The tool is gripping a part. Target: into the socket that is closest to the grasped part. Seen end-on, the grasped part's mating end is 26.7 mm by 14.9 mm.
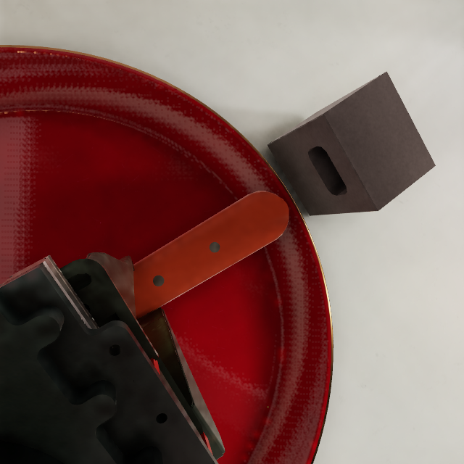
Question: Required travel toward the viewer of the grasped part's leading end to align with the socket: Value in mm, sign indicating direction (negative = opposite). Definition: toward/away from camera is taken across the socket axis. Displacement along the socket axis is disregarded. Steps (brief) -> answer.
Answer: Leading end at (281, 205), socket at (327, 171)
Gap along the axis ≈ 30.1 mm
Pushed straight in, it lands at (323, 174)
Its miss has a component of 4.5 px away from the viewer
Scale that way ≈ 0.98 px/mm
Offset = 4.5 / 0.98 = 4.6 mm
Answer: 4.6

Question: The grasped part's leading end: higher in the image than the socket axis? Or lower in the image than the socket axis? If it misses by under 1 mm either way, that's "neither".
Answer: neither

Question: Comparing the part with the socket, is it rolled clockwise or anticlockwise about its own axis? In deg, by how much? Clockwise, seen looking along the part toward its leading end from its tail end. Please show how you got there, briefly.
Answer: Across its leading end, its midline runs from (276, 195) to (287, 215)
Matched to the socket, that would run from (276, 195) to (286, 215)
So it's rolled about 2° anticlockwise
Answer: 2 degrees anticlockwise

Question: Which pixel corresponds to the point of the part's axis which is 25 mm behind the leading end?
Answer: (241, 229)

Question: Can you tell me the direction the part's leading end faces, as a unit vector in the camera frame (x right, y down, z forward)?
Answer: [0.84, -0.50, 0.22]

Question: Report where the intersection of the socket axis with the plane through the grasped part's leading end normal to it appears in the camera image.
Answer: (284, 202)

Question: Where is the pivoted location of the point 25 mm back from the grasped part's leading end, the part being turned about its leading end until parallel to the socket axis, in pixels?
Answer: (244, 232)

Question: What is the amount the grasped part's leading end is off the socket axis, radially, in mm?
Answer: 4.6
